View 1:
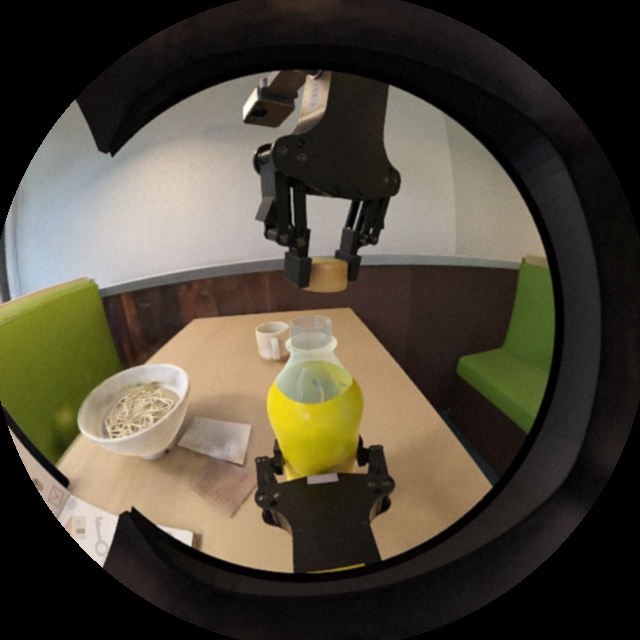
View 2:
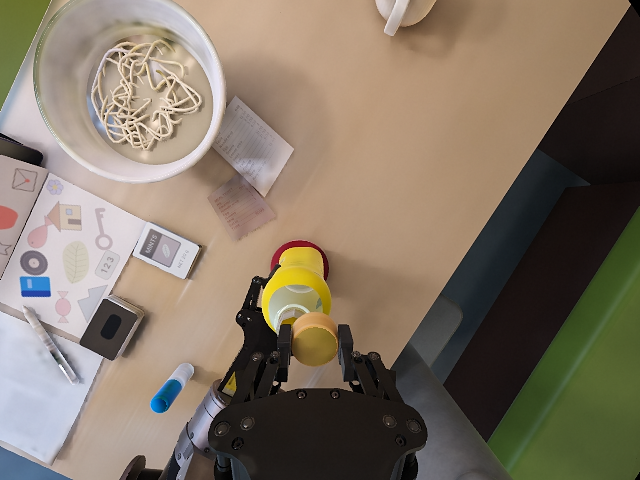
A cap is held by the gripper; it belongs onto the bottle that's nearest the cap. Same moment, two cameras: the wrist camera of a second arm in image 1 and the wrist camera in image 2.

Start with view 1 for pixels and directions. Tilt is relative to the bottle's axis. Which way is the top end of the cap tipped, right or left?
It's tipped right.
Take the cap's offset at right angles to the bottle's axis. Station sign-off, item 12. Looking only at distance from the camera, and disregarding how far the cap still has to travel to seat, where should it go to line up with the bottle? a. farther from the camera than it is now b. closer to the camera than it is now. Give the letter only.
b
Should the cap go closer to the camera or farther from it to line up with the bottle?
Closer
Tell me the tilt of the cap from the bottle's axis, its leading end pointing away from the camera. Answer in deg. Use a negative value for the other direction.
5
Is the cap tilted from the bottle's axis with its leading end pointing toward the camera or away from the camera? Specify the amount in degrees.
Away, 5 deg
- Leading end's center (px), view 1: (322, 285)
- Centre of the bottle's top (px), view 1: (310, 321)
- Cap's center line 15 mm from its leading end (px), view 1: (323, 262)
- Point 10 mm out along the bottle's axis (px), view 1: (309, 305)
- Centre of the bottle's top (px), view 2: (292, 331)
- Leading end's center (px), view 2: (314, 332)
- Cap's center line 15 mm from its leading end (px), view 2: (315, 345)
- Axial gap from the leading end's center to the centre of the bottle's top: 1.9 cm
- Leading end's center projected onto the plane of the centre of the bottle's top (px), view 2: (313, 321)
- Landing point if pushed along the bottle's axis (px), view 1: (323, 313)
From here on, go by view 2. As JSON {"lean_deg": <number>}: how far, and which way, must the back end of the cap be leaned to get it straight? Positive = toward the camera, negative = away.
{"lean_deg": 7}
